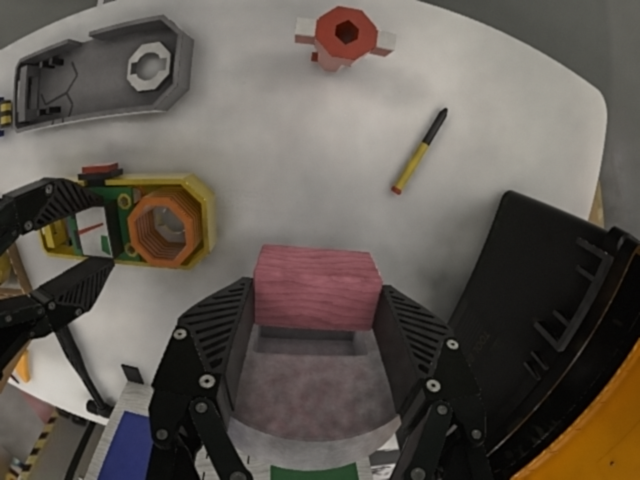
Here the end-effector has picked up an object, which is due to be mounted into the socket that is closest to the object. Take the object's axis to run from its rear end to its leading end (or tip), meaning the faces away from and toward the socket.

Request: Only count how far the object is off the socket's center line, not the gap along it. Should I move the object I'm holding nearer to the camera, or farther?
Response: I should move it nearer.
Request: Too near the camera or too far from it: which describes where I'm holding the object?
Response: Too far from it.
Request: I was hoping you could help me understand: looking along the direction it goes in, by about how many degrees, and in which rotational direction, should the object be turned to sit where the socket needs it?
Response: 2° counterclockwise
